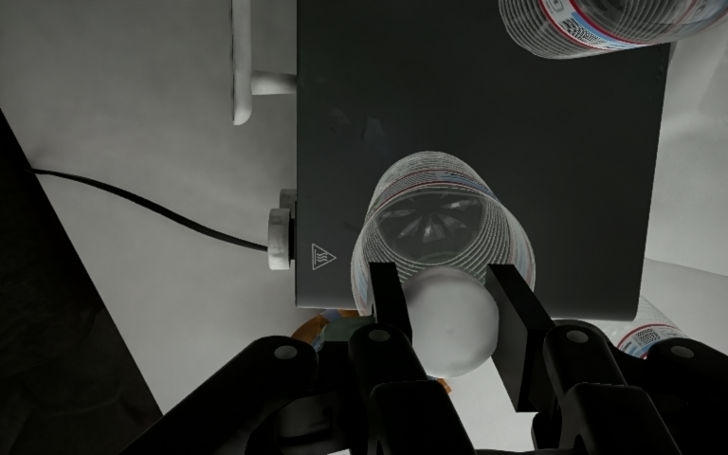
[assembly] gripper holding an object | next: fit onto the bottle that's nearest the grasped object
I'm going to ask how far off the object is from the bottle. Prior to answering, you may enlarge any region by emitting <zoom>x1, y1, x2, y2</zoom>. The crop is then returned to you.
<zoom>320, 190, 530, 400</zoom>
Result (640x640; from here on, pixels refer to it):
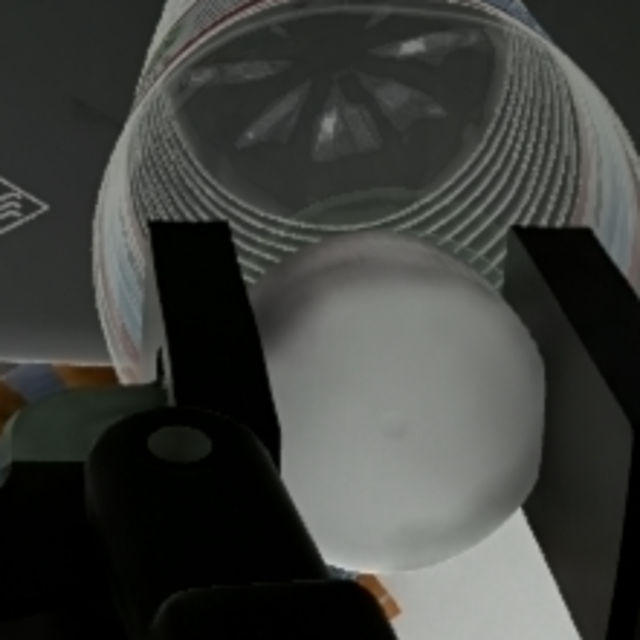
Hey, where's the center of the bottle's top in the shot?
[392, 376]
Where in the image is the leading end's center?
[368, 383]
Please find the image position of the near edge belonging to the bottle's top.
[370, 232]
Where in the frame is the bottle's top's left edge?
[242, 395]
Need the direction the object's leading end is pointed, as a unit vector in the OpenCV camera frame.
[-0.06, -0.17, 0.98]
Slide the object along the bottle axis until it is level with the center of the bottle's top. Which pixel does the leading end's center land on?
[362, 336]
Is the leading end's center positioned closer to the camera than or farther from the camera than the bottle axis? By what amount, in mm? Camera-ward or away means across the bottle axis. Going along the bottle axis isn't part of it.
Closer, 4.3 mm
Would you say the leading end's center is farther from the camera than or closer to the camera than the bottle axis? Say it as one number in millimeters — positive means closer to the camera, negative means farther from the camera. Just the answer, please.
4.3
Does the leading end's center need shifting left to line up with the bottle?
No
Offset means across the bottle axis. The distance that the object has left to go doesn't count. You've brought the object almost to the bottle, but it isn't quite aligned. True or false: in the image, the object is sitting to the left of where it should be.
True
